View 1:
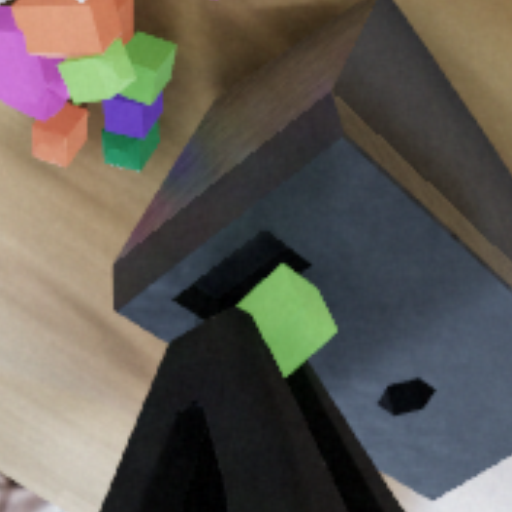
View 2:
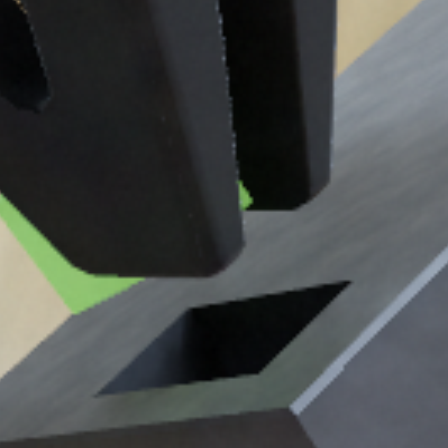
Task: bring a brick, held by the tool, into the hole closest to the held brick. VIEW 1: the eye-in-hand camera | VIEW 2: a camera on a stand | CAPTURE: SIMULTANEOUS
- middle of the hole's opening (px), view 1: [241, 282]
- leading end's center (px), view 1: [260, 311]
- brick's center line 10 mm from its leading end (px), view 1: [279, 357]
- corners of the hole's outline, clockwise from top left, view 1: [171, 299], [265, 228], [312, 265], [220, 331]
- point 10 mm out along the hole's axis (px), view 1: [249, 331]
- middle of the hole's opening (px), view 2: [221, 339]
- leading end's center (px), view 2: [165, 255]
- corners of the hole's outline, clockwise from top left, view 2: [93, 396], [187, 308], [354, 279], [258, 374]
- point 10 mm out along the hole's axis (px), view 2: [146, 223]
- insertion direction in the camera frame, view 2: [0.50, 0.83, 0.25]
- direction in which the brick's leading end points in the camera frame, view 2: [0.58, 0.81, 0.10]
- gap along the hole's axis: 6.8 mm
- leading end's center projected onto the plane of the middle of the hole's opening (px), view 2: [214, 333]
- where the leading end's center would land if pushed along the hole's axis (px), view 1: [254, 279]

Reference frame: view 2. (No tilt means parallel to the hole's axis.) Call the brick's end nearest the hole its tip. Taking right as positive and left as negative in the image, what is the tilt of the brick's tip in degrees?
4°

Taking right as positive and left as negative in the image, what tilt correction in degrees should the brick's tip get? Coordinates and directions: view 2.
-4°

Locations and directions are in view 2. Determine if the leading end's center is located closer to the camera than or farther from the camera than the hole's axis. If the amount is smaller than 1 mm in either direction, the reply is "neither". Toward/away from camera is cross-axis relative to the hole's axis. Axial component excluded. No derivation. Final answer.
farther

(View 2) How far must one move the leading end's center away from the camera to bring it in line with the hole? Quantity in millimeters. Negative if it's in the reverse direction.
-2.0

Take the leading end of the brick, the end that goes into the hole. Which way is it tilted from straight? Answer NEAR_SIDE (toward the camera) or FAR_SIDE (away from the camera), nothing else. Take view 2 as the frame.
NEAR_SIDE

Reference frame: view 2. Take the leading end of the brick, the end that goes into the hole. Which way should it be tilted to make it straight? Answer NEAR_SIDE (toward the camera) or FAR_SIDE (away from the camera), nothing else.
FAR_SIDE

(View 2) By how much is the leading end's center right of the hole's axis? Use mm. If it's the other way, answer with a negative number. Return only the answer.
-0.1

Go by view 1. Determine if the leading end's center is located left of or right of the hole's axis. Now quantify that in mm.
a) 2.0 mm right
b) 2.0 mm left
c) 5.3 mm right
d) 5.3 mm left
a

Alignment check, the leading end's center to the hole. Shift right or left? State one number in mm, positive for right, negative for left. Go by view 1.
-2.0

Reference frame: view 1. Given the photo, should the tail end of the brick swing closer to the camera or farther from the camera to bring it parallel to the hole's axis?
farther

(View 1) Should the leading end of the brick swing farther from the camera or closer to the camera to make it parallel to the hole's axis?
closer

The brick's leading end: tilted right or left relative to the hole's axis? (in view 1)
left
